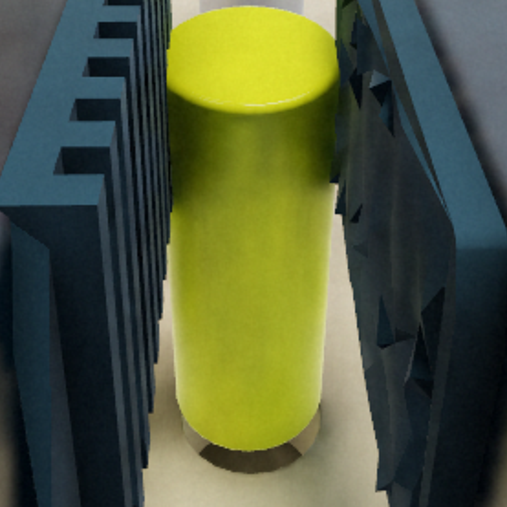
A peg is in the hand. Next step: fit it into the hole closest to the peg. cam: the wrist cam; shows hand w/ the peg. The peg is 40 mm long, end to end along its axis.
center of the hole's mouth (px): (251, 411)
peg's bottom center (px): (248, 389)
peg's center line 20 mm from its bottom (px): (249, 244)
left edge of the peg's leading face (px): (176, 388)
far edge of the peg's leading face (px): (250, 332)
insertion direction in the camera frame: [-0.02, 0.85, 0.52]
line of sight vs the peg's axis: 37°
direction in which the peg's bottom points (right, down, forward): [-0.01, 0.82, 0.57]
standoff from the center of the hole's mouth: 2.7 mm
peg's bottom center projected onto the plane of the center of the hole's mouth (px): (248, 407)
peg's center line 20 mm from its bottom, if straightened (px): (251, 235)
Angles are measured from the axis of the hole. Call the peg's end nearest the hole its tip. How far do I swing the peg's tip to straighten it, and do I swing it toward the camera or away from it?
3°, toward the camera
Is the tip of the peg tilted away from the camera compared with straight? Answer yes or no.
yes
